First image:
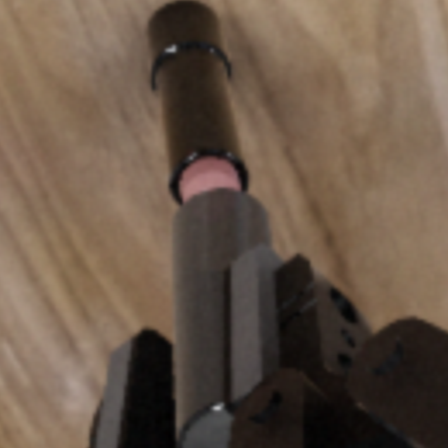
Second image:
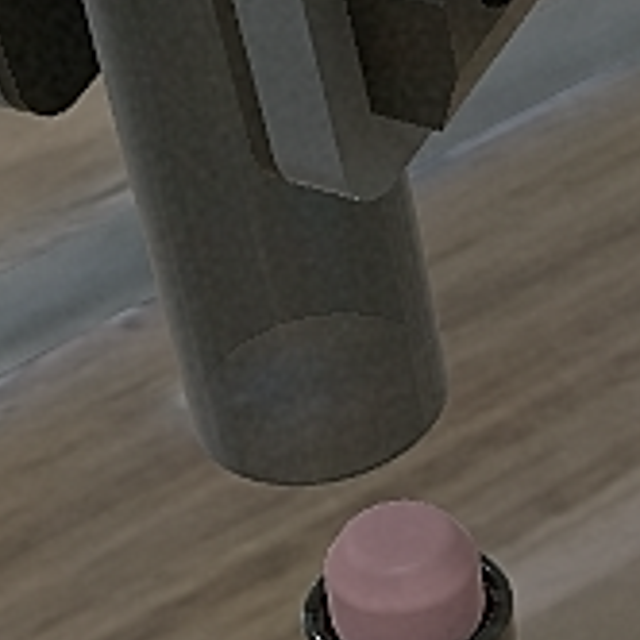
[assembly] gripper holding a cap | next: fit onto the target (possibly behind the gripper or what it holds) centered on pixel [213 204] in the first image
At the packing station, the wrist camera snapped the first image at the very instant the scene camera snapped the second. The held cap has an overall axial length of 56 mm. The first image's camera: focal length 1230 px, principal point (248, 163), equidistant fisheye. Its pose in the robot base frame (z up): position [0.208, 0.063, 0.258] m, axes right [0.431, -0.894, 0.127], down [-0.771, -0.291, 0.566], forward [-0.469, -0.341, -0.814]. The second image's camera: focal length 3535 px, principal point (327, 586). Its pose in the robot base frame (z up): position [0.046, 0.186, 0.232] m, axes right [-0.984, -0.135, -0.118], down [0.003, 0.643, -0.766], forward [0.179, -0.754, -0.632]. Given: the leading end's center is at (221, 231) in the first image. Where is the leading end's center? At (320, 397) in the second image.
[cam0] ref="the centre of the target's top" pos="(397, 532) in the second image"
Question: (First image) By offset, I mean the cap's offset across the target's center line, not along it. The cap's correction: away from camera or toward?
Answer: Away from the camera.

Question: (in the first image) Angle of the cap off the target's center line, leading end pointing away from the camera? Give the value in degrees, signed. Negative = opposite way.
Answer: 5

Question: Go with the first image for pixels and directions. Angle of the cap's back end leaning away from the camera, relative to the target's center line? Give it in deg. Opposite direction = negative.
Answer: -5

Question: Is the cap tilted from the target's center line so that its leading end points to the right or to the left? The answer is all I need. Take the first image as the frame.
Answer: Right

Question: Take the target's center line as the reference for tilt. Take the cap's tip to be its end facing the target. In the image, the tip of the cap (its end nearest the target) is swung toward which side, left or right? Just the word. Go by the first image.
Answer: right
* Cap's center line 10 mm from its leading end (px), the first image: (223, 263)
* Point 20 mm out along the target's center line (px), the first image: (225, 271)
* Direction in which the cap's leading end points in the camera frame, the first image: [-0.06, -0.51, 0.86]
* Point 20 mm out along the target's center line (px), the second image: (366, 311)
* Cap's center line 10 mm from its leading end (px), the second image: (295, 290)
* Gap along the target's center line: 14 mm
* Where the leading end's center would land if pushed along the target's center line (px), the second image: (342, 547)
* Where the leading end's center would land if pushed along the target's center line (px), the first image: (213, 186)
